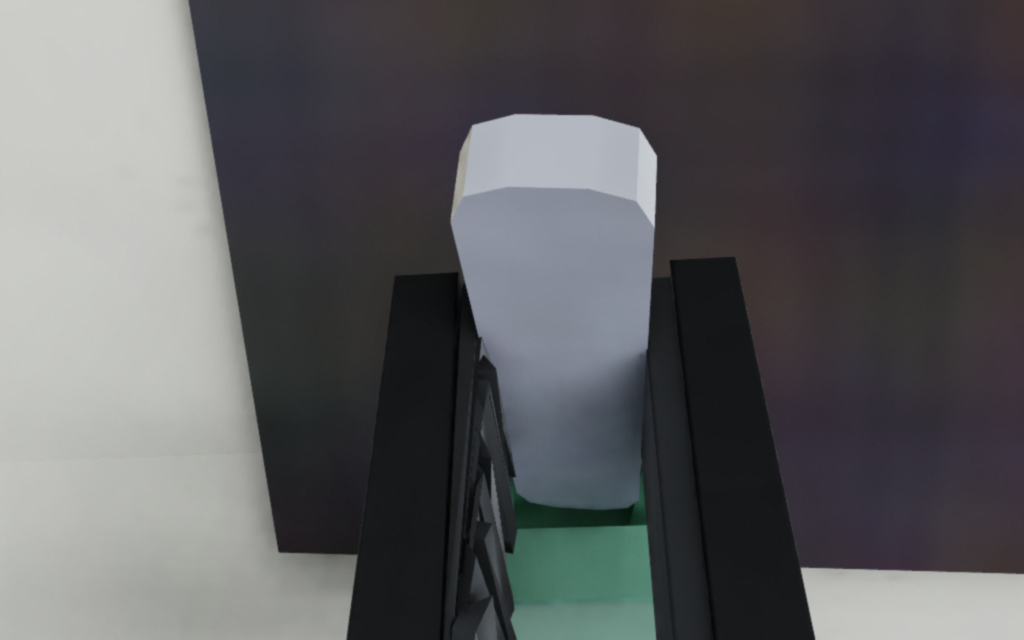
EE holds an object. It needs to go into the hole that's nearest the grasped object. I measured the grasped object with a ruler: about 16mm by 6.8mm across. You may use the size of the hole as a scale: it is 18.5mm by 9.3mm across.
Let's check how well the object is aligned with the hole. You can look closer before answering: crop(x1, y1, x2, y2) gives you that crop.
crop(420, 130, 880, 590)
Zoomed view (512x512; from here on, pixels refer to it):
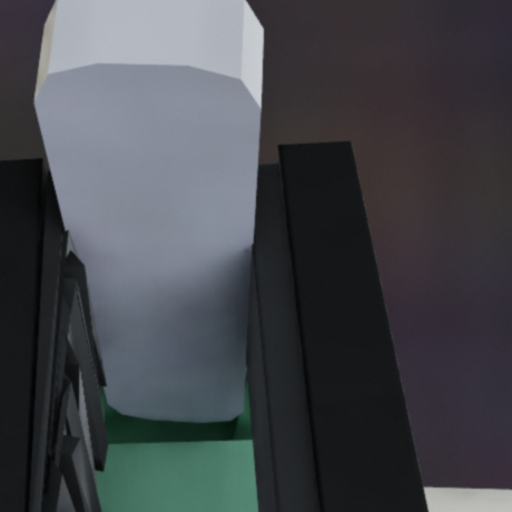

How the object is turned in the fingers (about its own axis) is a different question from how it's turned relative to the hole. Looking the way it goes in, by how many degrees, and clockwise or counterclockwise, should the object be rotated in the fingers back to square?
It should be rotated 5.8° counterclockwise back to square.

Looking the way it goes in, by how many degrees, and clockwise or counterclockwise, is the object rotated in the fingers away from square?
It's rotated 5.8° clockwise away from square.

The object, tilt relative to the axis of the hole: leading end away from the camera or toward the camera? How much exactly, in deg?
away, 5.1°

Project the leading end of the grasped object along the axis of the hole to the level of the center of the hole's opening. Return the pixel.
[177, 403]

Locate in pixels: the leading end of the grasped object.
[178, 394]

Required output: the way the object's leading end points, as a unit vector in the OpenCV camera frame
[0.08, 0.47, 0.88]

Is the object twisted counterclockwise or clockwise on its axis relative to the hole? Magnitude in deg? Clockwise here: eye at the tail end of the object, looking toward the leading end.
clockwise, 7.0°

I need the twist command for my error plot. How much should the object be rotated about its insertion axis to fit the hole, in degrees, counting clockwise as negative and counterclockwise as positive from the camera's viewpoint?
7.0°

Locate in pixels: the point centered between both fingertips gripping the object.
[166, 253]

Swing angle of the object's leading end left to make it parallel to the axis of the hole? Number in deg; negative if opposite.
3.9

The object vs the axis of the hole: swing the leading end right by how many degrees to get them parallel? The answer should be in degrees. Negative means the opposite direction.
-3.9

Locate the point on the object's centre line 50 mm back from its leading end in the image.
[161, 199]

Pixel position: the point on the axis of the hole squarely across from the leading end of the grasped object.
[179, 397]

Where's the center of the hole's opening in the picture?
[178, 406]

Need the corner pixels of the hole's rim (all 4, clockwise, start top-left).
[103, 374], [249, 370], [256, 439], [105, 444]

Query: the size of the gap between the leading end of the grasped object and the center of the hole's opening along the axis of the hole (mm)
3 mm

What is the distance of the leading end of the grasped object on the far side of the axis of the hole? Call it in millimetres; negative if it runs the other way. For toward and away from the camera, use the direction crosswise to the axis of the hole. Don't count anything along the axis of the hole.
0

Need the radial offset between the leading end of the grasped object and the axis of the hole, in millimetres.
0 mm
